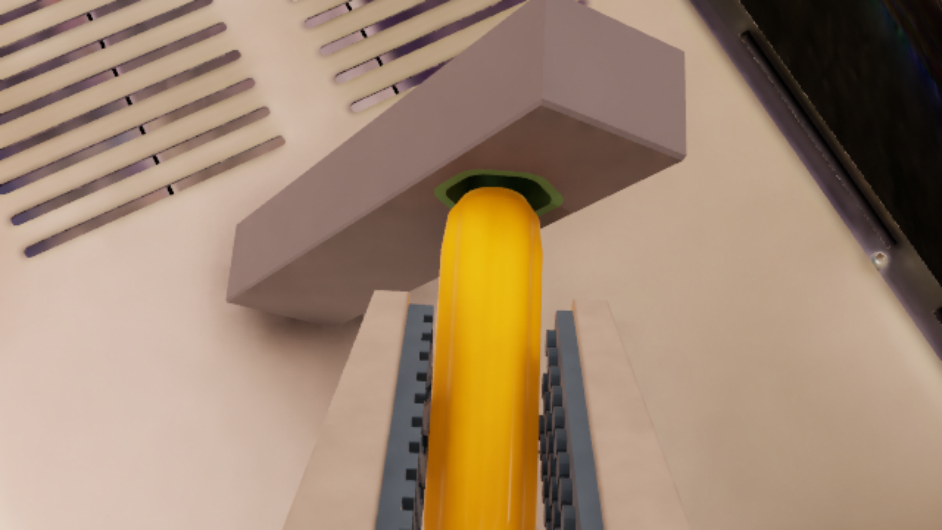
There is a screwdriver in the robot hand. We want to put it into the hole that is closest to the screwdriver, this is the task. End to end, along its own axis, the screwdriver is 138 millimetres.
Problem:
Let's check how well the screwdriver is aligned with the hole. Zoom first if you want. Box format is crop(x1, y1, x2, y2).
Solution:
crop(300, 70, 760, 530)
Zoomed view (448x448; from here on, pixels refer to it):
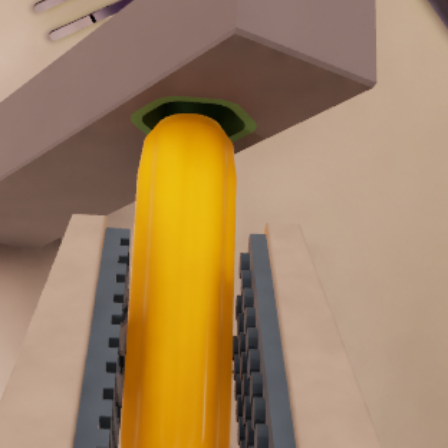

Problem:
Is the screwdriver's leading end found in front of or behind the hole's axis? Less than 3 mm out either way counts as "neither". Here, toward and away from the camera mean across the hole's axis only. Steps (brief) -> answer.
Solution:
Leading end at (189, 125), hole at (193, 122)
Gap along the axis ≈ 0.4 mm
Pushed straight in, it lands at (189, 123)
Its miss has a component of 0.5 px away from the viewer
Scale that way ≈ 2.93 px/mm
Offset = 0.5 / 2.93 = 0.2 mm
Answer: neither

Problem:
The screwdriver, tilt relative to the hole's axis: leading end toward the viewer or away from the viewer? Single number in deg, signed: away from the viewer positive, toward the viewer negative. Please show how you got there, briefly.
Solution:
Leading end at (189, 125)
30 mm back along its center line: (179, 331)
If it were straight, that would be at (178, 335)
The difference has a component of 3.8 px toward the viewer
At about 1.72 px/mm, that's 3.8 / 1.72 = 2.2 mm
Its back end leans asin(2.2 / 30) = 4° that way, so its leading end points away from the viewer
Answer: 4

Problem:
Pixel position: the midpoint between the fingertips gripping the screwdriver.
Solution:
(181, 303)

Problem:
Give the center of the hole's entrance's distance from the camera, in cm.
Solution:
14.7 cm

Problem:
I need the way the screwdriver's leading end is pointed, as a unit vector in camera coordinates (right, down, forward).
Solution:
[0.05, -0.91, 0.42]

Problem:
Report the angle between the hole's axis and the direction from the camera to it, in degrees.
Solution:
66°
